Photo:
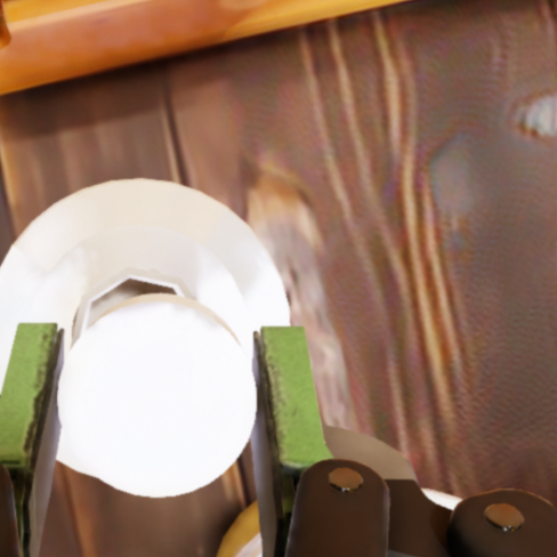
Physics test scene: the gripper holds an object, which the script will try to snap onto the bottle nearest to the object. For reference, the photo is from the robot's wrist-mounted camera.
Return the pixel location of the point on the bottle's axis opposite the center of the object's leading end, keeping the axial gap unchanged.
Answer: (140, 338)
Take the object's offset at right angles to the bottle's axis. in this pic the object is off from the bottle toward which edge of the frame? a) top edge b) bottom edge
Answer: b
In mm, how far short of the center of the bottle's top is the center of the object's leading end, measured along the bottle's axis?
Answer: Hard to tell when looking along the axis: roughly 2 to 21 mm. A side view would help.
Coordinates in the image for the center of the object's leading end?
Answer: (159, 382)
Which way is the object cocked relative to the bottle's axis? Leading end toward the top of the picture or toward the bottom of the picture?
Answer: Up
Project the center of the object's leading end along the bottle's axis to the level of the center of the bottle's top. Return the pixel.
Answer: (158, 379)
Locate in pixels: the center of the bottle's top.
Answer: (140, 337)
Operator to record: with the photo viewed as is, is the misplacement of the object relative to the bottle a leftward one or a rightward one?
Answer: Rightward
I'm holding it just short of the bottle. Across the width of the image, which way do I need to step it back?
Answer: To the left.
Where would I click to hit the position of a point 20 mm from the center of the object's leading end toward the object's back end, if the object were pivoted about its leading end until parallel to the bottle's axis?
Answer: (163, 390)
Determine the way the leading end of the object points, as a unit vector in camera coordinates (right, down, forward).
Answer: [0.09, -0.16, 0.98]
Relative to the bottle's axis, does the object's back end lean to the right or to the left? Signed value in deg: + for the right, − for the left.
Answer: -3
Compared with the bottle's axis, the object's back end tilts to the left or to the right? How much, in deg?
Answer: Left, 3 degrees
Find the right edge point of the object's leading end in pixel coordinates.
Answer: (249, 383)
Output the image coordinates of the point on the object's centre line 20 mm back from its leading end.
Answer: (155, 403)
